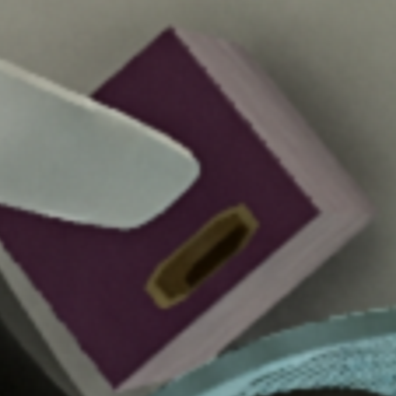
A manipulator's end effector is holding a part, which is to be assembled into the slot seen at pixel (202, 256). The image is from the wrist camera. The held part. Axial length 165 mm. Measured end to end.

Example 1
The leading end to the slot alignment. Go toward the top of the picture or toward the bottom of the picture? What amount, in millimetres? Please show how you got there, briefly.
Leading end at (168, 194), slot at (202, 256)
Gap along the axis ≈ 32.7 mm
Pushed straight in, it lands at (248, 196)
Its miss has a component of 59.8 px toward the top of the picture
Scale that way ≈ 9.55 px/mm
Offset = 59.8 / 9.55 = 6.3 mm
Final answer: down, 6.3 mm
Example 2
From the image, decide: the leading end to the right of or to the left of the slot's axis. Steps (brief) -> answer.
Leading end at (168, 194), slot at (202, 256)
Gap along the axis ≈ 32.7 mm
Pushed straight in, it lands at (248, 196)
Its miss has a component of 46.6 px right
Scale that way ≈ 9.18 px/mm
Offset = 46.6 / 9.18 = 5.1 mm
Final answer: right
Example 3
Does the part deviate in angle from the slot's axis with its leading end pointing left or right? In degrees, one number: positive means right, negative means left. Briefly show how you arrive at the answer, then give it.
Leading end at (168, 194)
30 mm back along its center line: (32, 144)
If it were straight, that would be at (73, 191)
The difference has a component of 43.3 px left
At about 11.57 px/mm, that's 43.3 / 11.57 = 3.7 mm
Its back end leans asin(3.7 / 30) = 7° that way, so its leading end points right
Final answer: 7
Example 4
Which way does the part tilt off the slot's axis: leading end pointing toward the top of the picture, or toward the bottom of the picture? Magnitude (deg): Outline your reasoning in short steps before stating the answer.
Leading end at (168, 194)
30 mm back along its center line: (32, 144)
If it were straight, that would be at (73, 191)
The difference has a component of 47.6 px toward the top of the picture
At about 12.19 px/mm, that's 47.6 / 12.19 = 3.9 mm
Its back end leans asin(3.9 / 30) = 7° that way, so its leading end points toward the bottom of the picture
Final answer: down, 7°
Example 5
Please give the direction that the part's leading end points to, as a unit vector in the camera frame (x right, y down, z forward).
[0.34, 0.26, 0.90]
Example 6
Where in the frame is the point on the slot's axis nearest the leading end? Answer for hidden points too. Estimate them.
(115, 261)
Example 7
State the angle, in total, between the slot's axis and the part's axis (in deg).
10°
